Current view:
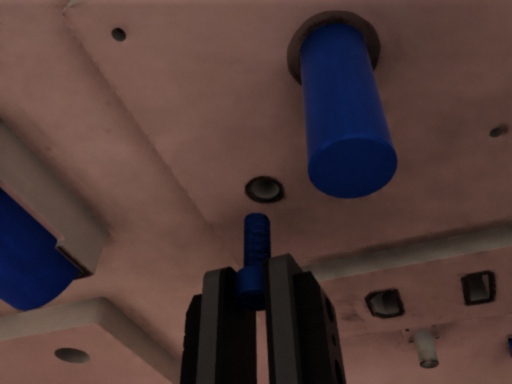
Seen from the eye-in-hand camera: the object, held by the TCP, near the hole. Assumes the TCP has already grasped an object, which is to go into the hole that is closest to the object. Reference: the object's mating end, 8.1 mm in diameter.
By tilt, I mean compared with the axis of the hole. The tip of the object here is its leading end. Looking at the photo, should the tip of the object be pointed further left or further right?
It should be pointed further right.

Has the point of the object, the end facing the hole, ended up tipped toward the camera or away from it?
Toward the camera

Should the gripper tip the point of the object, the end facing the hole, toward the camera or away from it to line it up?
Away from it

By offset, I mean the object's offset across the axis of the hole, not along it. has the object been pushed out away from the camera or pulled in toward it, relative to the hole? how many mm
pushed out away from the camera, 6.8 mm

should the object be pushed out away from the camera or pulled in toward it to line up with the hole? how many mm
pulled in toward the camera, 6.8 mm

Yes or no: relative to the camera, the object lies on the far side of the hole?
Yes

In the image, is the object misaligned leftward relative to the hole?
Yes

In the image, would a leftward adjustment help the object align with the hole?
No
